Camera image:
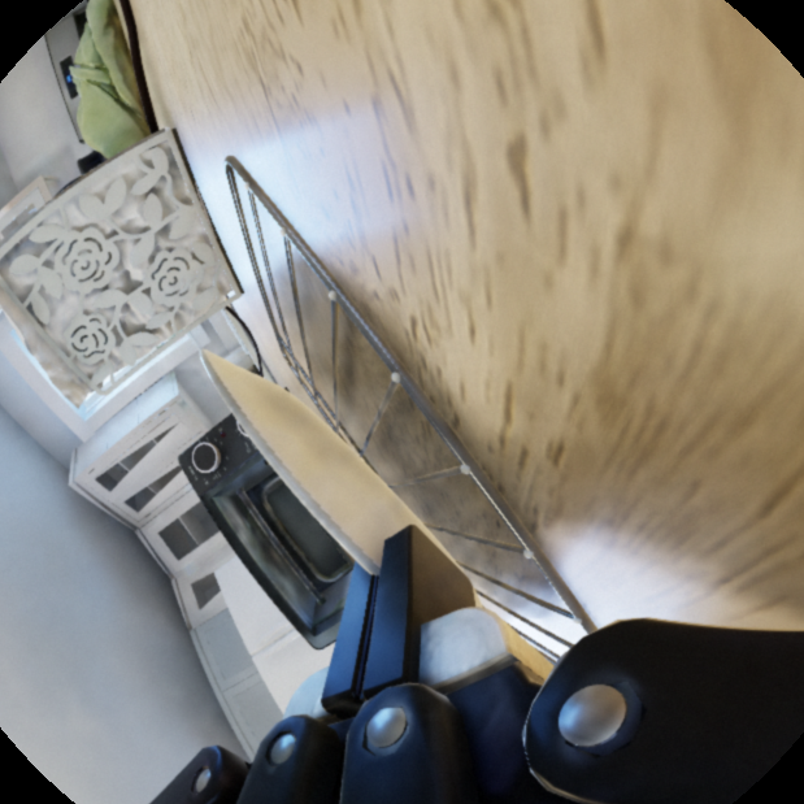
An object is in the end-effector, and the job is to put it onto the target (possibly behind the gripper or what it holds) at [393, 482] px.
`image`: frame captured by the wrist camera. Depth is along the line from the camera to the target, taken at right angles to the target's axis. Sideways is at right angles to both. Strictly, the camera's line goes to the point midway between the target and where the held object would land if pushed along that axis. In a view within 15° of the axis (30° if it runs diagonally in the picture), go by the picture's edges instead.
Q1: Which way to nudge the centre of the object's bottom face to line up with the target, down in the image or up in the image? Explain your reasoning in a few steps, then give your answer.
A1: Leading end at [375, 491], target at [393, 482]
Gap along the axis ≈ 10.2 mm
Pushed straight on, it lands at [395, 476]
Its miss has a component of 4.3 px up in the image
Scale that way ≈ 2.27 px/mm
Offset = 4.3 / 2.27 = 1.9 mm
=> down

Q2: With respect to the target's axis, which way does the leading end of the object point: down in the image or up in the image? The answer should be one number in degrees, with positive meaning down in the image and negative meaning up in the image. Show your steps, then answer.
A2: Leading end at [375, 491]
10 mm back along its center line: [358, 507]
If it were straight, that would be at [356, 505]
The difference has a component of 2.7 px down in the image
At about 2.43 px/mm, that's 2.7 / 2.43 = 1.1 mm
Its back end leans asin(1.1 / 10) = 6° that way, so its leading end points up in the image
=> -6
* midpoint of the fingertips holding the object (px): [413, 569]
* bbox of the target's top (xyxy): [216, 147, 659, 732]
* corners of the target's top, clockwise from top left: [216, 147], [659, 732], [471, 608], [282, 358]
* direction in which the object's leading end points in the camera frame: [0.71, -0.64, 0.30]
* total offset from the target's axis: 15.5 mm
